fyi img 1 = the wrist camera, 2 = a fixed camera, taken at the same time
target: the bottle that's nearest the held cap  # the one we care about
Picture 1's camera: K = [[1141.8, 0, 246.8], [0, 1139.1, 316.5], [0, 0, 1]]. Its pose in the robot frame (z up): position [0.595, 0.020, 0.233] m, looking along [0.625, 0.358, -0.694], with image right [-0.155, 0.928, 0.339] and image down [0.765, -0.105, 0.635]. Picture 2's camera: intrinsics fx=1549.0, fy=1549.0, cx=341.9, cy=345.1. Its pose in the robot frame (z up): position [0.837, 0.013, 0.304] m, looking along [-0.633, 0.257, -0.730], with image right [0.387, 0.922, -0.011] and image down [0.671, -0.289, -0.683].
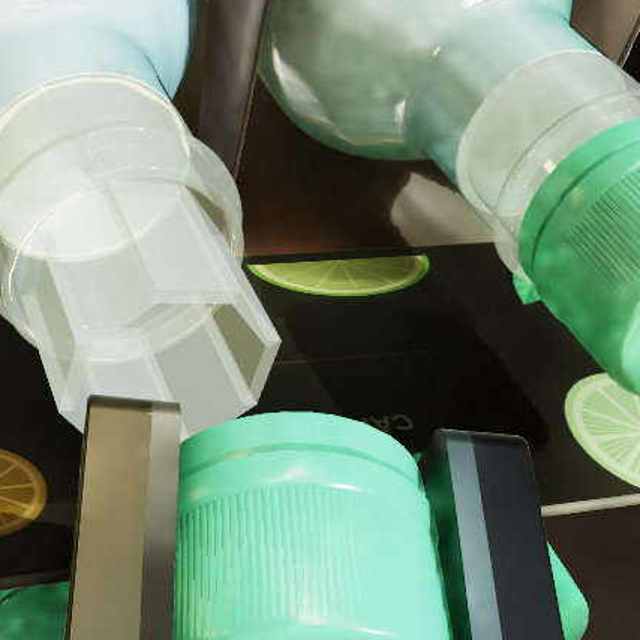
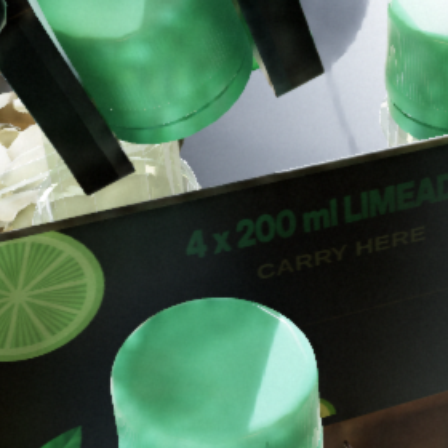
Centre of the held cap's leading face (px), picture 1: (282, 498)
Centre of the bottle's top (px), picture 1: (172, 376)
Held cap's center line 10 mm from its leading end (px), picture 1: (290, 600)
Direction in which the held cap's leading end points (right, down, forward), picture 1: [-0.05, -0.72, 0.69]
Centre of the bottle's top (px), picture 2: (105, 114)
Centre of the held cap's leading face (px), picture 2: (167, 73)
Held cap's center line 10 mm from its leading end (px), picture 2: (143, 24)
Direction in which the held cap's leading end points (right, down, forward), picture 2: [0.22, 0.50, 0.84]
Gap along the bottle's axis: 10 mm
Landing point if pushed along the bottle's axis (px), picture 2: (174, 128)
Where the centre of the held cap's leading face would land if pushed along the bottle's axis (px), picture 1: (244, 421)

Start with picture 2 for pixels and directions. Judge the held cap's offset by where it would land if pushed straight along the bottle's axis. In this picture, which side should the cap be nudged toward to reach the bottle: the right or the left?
It should be nudged toward the left.

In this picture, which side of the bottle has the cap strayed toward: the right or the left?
It has strayed toward the right.

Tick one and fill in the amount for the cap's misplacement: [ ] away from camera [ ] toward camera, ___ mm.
Toward camera, 5 mm

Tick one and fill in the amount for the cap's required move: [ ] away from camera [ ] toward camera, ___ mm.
Away from camera, 5 mm

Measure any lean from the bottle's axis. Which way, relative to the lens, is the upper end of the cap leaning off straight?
Toward the lens

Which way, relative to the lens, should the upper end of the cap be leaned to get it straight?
Away from the lens

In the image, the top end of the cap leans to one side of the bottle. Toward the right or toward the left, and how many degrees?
Toward the left, 14°

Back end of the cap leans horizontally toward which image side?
Left
